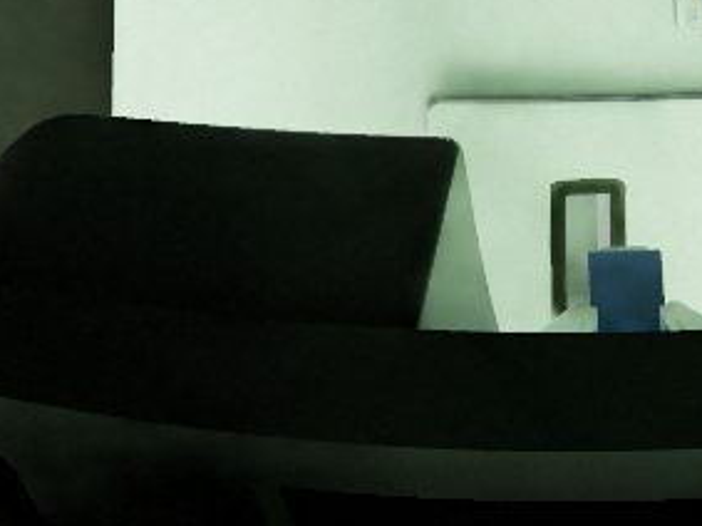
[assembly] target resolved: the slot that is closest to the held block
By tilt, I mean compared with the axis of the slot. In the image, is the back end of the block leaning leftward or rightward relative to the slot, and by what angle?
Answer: Leftward, 12°
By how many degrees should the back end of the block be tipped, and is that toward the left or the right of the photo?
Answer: 12°, toward the right.
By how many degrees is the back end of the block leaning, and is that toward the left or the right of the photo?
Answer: 12°, toward the left.
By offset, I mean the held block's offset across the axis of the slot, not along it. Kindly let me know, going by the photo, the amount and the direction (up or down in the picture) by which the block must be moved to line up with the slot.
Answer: Up, 4 mm
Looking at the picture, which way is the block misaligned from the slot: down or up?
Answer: Down
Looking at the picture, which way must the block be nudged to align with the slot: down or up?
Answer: Up
